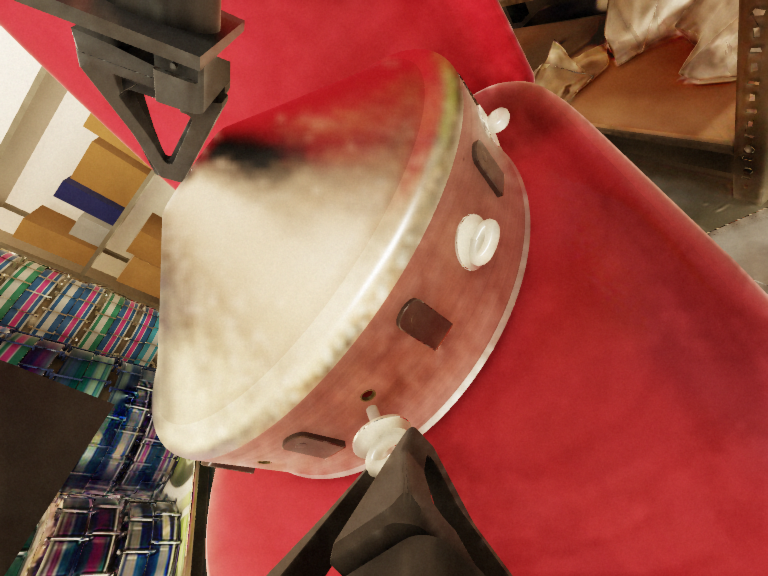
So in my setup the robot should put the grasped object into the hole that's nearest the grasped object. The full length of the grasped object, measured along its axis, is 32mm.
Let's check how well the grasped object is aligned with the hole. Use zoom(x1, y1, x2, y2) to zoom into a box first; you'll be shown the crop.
zoom(310, 360, 430, 480)
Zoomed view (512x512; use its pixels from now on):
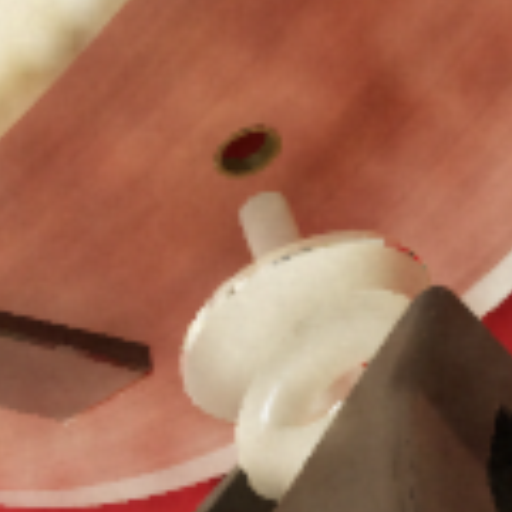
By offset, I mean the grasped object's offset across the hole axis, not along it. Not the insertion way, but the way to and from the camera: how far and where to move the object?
6.7 mm closer to the camera
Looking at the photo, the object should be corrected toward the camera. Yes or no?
Yes
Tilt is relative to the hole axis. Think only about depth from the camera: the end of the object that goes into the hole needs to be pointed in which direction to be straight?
Toward the camera
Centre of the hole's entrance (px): (248,153)
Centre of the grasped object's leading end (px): (263,209)
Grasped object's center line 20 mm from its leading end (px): (322,364)
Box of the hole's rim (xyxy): [221, 133, 274, 173]
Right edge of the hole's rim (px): (274,141)
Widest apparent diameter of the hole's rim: 57 px
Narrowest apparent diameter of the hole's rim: 34 px
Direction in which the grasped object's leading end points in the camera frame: [-0.33, -0.47, 0.82]
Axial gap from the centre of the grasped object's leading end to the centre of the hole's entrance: 2.8 mm
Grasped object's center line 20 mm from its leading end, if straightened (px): (328,369)
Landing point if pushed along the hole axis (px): (255,189)
